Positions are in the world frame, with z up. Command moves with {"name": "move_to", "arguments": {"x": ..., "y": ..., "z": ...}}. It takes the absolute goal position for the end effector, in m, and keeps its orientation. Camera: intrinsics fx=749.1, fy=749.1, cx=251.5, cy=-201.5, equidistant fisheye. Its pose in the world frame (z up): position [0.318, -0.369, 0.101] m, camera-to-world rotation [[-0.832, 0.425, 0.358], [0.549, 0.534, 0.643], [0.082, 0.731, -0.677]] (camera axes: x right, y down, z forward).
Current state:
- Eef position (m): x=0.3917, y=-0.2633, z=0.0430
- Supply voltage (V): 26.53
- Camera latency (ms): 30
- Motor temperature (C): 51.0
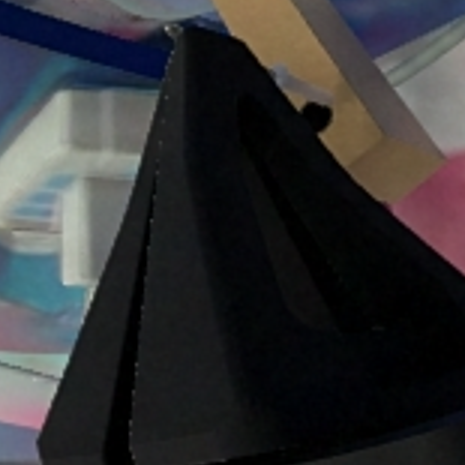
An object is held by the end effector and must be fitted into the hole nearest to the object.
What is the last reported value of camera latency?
30 ms
